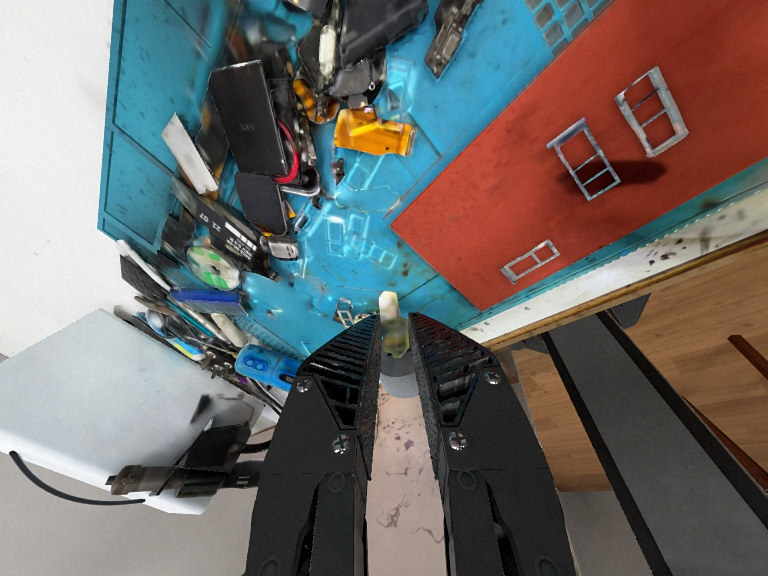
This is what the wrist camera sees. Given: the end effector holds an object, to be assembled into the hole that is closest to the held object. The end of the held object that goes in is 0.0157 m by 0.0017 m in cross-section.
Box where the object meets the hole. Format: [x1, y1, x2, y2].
[300, 280, 440, 420]
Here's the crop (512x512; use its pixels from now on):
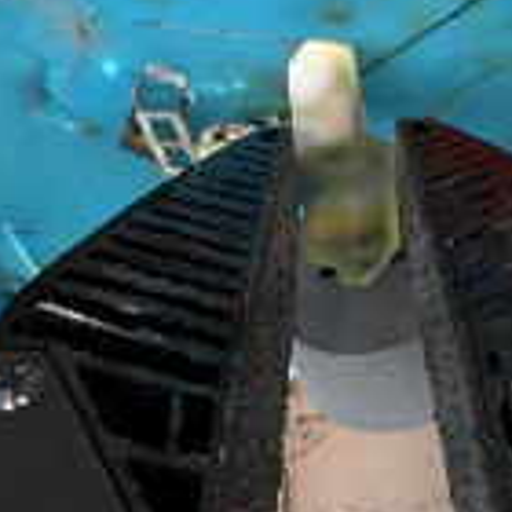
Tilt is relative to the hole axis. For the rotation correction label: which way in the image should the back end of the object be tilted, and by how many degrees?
Left, 4.7°
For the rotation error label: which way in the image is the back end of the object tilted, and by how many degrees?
Right, 4.7°
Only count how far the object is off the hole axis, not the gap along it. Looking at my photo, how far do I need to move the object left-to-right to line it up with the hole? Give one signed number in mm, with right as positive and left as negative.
+1 mm
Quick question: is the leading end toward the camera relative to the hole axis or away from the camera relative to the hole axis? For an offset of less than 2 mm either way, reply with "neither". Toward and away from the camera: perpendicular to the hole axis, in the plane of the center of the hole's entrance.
toward
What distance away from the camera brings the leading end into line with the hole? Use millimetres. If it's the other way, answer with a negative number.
5
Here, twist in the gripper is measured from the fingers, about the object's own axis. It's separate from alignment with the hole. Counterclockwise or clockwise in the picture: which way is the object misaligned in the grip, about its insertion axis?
counterclockwise
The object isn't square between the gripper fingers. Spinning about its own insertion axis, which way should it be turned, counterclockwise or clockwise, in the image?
clockwise
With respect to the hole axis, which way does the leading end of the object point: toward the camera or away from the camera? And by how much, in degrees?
toward, 5.8 deg
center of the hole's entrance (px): (363, 264)
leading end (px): (360, 284)
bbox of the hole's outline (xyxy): [317, 249, 410, 279]
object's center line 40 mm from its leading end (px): (313, 73)
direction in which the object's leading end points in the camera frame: [0.20, 0.88, 0.43]
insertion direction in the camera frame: [0.26, 0.81, 0.53]
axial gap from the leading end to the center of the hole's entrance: 1 mm
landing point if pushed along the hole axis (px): (362, 288)
